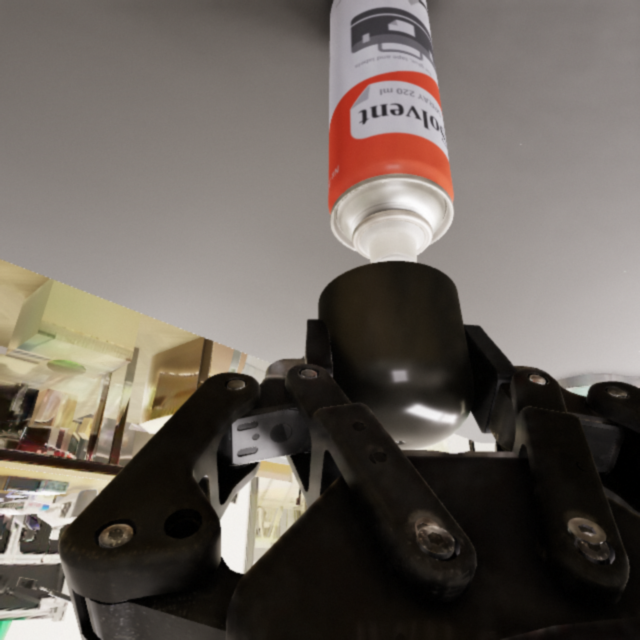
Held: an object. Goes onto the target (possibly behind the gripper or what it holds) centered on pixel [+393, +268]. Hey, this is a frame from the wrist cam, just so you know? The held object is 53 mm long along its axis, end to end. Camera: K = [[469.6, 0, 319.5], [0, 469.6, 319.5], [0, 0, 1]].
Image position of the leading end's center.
(387, 304)
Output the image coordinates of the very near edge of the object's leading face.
(383, 260)
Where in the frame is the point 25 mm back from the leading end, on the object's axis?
(392, 363)
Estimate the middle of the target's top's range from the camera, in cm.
18.8 cm
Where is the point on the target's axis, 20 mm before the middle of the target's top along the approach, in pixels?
(396, 313)
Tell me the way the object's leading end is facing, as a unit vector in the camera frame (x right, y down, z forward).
[0.00, -0.84, 0.54]
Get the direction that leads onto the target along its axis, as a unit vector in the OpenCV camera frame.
[0.02, -0.90, 0.45]
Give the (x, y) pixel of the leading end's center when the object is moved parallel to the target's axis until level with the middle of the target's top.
(385, 268)
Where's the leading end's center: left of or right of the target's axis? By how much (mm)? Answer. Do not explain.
3 mm left
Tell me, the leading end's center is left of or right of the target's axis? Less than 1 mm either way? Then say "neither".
Left
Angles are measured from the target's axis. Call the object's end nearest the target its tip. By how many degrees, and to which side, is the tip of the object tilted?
2° to the left
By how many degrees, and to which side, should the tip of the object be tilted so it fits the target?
2° to the right
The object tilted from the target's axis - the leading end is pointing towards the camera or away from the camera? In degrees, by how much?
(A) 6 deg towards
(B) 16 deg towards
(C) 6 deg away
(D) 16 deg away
C
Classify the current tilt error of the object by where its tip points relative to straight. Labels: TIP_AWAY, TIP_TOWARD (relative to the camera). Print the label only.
TIP_AWAY
